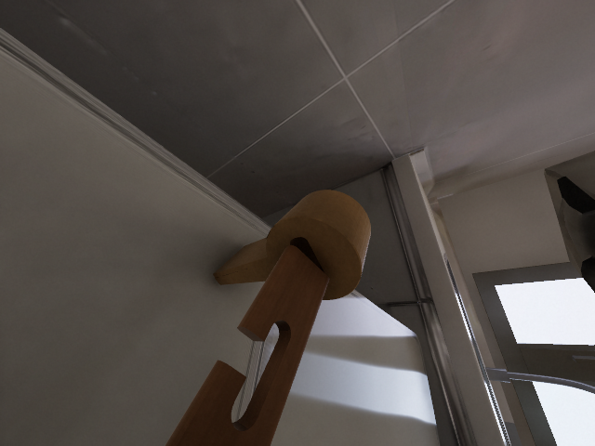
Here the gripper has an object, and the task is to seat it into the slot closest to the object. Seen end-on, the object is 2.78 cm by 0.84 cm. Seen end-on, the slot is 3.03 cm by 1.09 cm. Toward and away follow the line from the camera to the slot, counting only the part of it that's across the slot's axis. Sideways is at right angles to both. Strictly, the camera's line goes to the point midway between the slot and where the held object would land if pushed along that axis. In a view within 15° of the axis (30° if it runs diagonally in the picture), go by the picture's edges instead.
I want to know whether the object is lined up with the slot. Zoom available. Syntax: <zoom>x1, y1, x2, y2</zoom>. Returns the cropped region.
<zoom>90, 106, 430, 446</zoom>
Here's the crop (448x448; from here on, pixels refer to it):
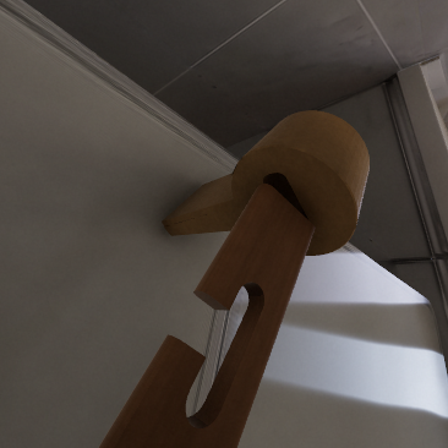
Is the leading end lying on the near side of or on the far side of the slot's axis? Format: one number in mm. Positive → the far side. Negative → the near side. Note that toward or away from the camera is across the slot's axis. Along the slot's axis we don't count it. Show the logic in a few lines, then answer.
Leading end at [286, 209], slot at [288, 205]
Gap along the axis ≈ 3.8 mm
Pushed straight in, it lands at [289, 203]
Its miss has a component of 3.3 px to the near side
Scale that way ≈ 1.88 px/mm
Offset = 3.3 / 1.88 = 1.8 mm
Final answer: -1.8
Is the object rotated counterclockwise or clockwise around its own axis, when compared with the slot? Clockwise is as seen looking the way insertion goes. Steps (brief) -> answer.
Across its leading end, its midline runs from [260, 184] to [310, 231]
Matched to the slot, that would run from [266, 182] to [304, 232]
So it's rolled about 14° counterclockwise
Final answer: counterclockwise
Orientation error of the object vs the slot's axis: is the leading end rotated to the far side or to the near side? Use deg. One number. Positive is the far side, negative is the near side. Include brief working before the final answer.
If it were straight, the object would be seen about 44° from end-on
It's seen about 56° from end-on
Its rear end leans 56 - 44 = 12° to the far side, so its leading end points to the near side
Final answer: -12
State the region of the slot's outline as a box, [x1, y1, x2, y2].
[263, 172, 313, 236]
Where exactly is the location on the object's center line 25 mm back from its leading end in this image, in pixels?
[258, 268]
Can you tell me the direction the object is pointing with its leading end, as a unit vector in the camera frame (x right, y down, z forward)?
[0.39, -0.62, 0.68]
